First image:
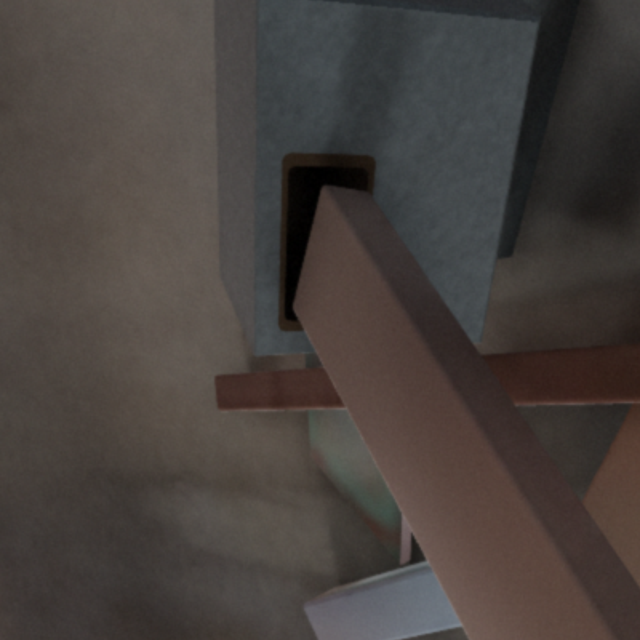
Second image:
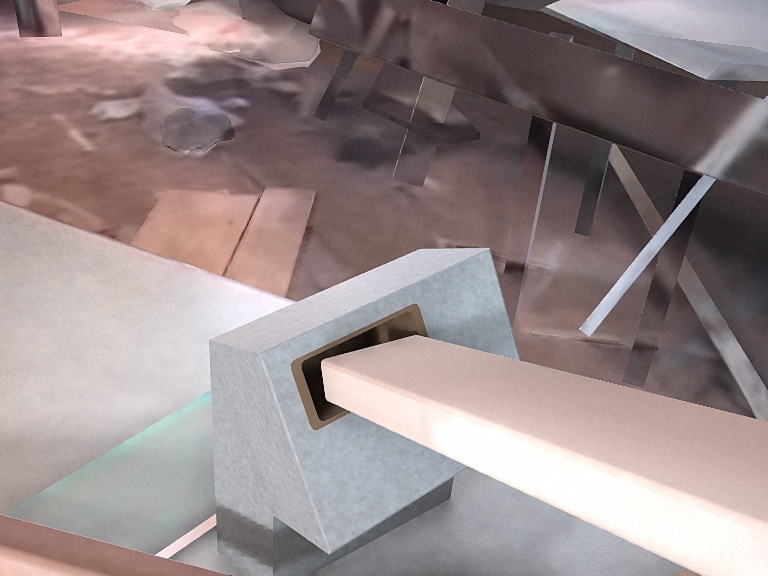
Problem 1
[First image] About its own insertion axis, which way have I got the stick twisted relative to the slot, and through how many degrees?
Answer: Clockwise, through 10 degrees.

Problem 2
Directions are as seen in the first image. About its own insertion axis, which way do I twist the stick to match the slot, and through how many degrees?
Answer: Counterclockwise, through 10 degrees.

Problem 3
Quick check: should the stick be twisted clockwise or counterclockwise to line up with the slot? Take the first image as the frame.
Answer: counterclockwise

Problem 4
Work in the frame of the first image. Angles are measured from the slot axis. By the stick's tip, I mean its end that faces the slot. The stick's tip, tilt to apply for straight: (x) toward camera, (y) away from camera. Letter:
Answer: y

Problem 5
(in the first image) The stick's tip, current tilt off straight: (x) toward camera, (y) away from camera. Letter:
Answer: x
